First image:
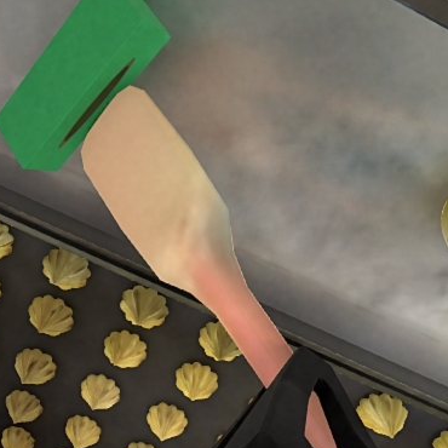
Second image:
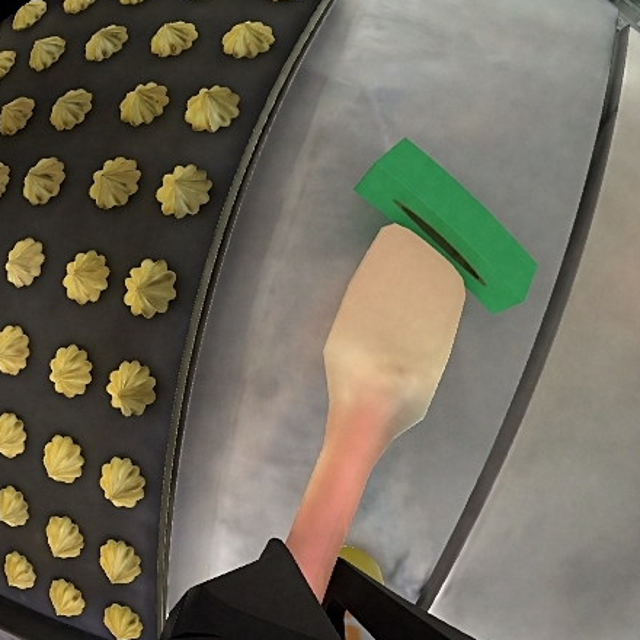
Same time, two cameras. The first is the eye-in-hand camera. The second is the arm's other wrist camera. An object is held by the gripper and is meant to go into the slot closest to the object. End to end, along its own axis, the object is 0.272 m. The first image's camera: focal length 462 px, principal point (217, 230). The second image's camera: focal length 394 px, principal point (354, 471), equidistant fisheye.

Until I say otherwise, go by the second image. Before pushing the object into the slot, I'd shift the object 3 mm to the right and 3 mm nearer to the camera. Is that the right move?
No. Tilt the object's back end 7° to the left and 7° further from the camera, pivoting on its leading end. Then make that move, and push it straight in.
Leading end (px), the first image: (101, 115)
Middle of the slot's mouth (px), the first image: (94, 105)
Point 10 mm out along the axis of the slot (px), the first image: (105, 120)
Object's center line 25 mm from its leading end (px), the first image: (125, 149)
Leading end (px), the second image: (431, 247)
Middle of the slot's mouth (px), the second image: (442, 242)
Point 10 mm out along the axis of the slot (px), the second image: (434, 254)
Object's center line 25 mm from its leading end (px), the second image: (419, 278)
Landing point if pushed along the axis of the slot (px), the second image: (434, 243)
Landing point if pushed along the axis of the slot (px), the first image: (97, 109)
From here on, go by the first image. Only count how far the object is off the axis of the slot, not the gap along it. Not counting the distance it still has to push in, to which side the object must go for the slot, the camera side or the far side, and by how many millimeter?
To the camera side, 4 mm.
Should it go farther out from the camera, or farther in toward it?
Farther in toward the camera, 4 mm.
